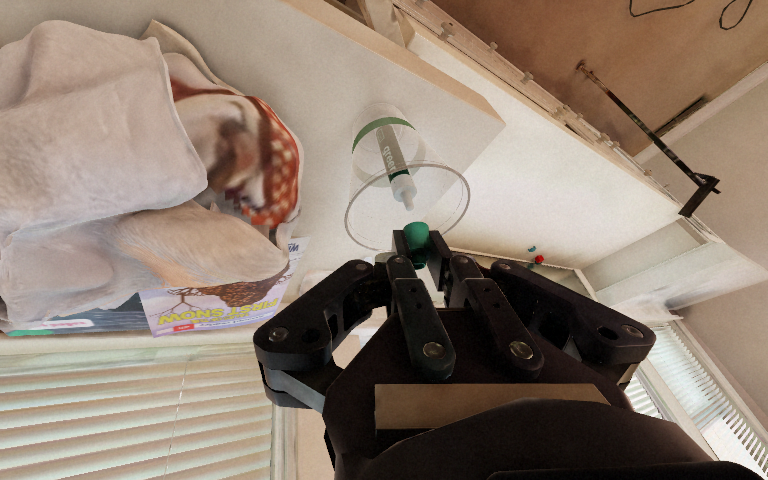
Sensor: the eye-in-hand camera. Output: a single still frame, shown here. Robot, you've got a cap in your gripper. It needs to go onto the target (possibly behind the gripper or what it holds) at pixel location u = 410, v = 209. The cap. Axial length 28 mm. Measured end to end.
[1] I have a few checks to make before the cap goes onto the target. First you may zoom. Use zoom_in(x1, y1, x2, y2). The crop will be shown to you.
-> zoom_in(380, 180, 480, 280)
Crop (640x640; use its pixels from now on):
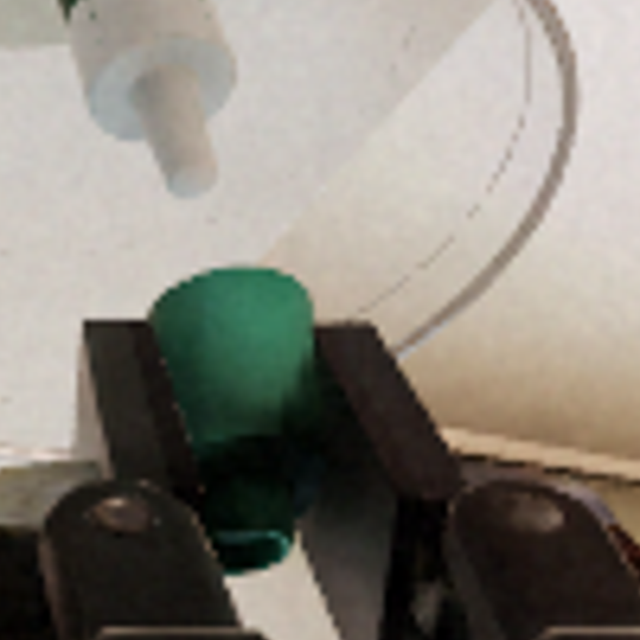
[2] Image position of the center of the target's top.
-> (196, 190)
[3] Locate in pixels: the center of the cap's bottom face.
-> (227, 311)
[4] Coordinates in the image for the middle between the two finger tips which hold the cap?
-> (219, 409)
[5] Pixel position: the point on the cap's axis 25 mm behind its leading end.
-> (239, 529)
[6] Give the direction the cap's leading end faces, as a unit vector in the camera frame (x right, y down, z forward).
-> [0.02, -0.85, 0.53]
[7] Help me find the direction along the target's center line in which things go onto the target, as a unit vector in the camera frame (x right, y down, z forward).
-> [-0.20, -0.80, 0.56]
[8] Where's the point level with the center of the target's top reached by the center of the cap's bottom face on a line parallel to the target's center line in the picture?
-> (180, 175)
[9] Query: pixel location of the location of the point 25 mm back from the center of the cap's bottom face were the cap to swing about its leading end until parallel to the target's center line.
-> (298, 518)
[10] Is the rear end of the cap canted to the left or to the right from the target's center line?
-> Left
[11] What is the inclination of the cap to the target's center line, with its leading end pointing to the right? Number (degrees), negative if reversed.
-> +13
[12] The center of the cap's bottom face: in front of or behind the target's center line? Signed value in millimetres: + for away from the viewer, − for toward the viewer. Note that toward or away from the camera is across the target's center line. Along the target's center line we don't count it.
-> -3.5
